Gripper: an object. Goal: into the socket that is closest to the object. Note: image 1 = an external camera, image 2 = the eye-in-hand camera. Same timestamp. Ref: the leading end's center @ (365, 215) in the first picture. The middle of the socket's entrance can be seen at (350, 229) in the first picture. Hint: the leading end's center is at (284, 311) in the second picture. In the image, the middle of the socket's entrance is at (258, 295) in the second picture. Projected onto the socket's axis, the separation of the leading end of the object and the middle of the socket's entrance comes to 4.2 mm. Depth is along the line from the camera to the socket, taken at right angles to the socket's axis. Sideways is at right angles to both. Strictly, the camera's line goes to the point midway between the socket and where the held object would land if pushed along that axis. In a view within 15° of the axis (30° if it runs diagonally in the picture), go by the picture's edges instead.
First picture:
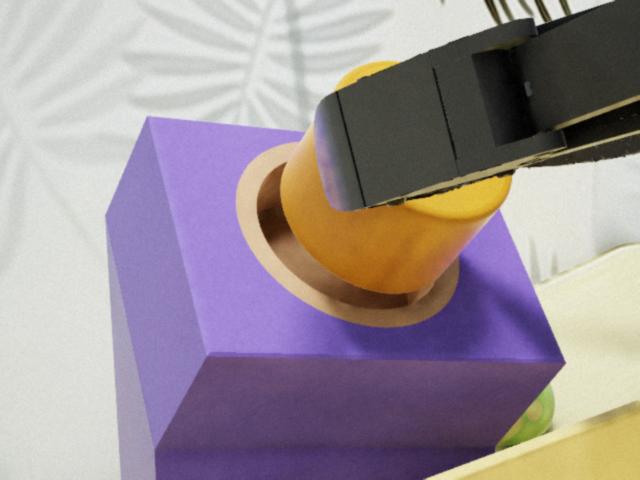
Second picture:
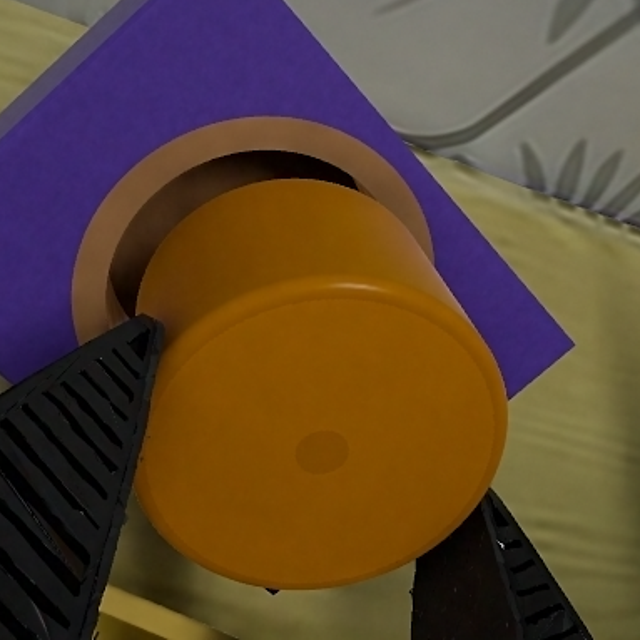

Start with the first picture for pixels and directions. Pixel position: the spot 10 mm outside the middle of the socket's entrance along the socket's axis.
(364, 206)
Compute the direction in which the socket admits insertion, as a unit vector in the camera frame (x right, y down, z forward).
[-0.38, 0.64, 0.67]
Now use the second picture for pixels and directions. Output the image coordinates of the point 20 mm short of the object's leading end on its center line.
(302, 378)
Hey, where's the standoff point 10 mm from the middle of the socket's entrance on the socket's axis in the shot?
(268, 320)
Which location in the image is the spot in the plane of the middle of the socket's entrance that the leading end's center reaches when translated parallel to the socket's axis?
(279, 301)
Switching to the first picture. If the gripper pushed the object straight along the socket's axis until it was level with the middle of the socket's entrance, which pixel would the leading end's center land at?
(359, 225)
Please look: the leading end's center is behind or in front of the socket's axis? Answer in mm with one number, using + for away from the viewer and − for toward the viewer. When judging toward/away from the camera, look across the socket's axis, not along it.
+3.9
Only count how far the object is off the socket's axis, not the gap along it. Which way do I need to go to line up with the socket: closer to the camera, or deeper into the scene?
Closer to the camera.
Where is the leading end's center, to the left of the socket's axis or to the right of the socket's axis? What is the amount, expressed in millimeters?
Right, 1.7 mm
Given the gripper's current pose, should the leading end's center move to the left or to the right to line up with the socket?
Left
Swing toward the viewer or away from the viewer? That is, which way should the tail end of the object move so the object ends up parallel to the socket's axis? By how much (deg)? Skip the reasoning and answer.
Away, 3.8°
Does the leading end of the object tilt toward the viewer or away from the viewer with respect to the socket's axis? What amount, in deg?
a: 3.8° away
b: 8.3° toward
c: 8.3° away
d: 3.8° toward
a
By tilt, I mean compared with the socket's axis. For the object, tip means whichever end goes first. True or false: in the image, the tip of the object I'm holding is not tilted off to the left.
False
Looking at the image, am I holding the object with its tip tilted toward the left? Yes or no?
Yes
